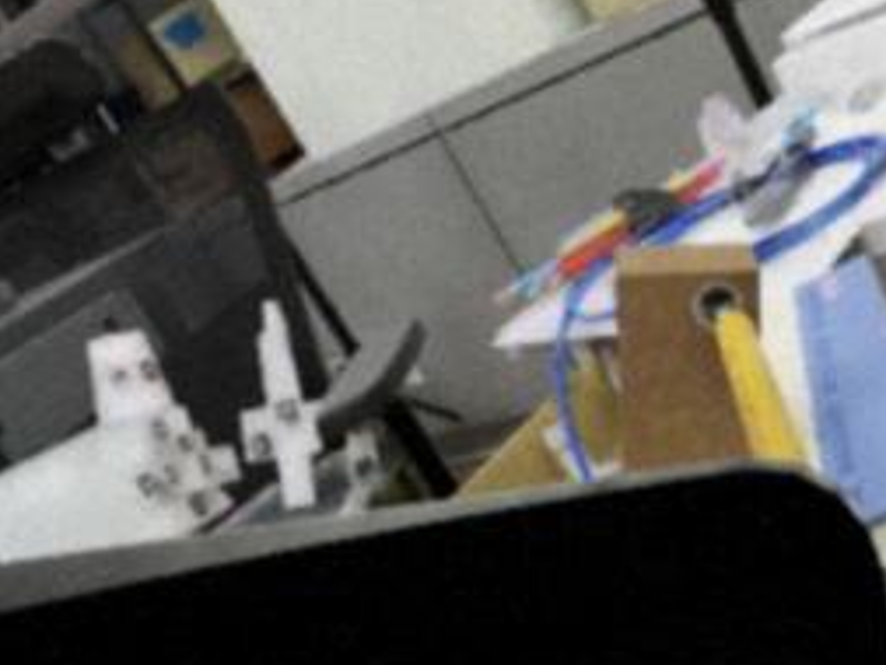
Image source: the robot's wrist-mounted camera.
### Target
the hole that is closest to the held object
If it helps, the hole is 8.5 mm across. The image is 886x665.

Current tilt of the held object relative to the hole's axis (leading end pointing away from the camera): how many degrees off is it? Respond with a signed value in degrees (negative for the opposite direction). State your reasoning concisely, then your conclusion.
If it were straight, the held object would be seen about 16° from end-on
It's seen about 14° from end-on
Its rear end leans 16 - 14 = 2° nearer to the camera, so its leading end points further from the camera
Answer: 2
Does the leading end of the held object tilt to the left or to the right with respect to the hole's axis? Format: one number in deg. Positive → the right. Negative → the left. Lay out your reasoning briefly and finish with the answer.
Leading end at (729, 315)
50 mm back along its center line: (752, 380)
If it were straight, that would be at (750, 388)
The difference has a component of 3.7 px to the right
At about 5.57 px/mm, that's 3.7 / 5.57 = 0.7 mm
Its rear end leans asin(0.7 / 50) = 1° that way, so its leading end points to the left
Answer: -1
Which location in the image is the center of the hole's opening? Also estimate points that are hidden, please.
(717, 306)
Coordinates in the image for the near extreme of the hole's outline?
(712, 287)
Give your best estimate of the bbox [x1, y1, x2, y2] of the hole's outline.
[698, 286, 737, 325]
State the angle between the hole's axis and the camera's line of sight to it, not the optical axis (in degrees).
15 degrees
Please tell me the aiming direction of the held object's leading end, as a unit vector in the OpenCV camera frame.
[-0.08, -0.27, 0.96]
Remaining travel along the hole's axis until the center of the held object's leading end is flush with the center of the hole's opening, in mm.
Hard to tell from this far: roughly 0 to 24 mm. A closer look would settle it.
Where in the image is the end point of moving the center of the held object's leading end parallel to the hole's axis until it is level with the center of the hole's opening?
(728, 311)
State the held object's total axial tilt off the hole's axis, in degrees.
2 degrees
